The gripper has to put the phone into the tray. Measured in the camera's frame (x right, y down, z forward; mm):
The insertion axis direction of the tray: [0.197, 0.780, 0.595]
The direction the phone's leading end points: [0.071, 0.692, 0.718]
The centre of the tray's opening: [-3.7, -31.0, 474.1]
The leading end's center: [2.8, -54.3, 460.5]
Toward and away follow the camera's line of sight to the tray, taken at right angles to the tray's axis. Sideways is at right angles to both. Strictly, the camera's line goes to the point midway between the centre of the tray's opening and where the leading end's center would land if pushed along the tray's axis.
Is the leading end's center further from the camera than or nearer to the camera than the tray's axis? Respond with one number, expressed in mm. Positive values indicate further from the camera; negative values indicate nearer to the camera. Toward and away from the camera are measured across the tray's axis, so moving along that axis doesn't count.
2
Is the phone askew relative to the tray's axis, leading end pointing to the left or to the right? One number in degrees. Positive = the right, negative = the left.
-6
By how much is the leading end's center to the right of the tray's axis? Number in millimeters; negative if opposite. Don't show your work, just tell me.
12
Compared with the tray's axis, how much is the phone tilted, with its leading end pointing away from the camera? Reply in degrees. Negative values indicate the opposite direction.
10
